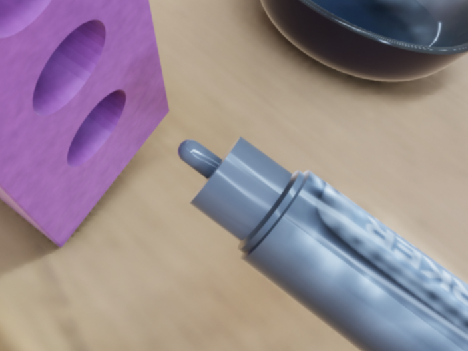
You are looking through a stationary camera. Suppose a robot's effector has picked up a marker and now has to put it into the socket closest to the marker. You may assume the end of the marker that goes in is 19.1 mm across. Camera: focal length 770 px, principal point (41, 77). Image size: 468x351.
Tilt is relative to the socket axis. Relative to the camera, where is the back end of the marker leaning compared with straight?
Away from the camera
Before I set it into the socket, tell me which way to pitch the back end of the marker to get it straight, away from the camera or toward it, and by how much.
Toward the camera by 11.9°
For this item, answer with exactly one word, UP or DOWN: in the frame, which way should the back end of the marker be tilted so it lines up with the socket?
UP
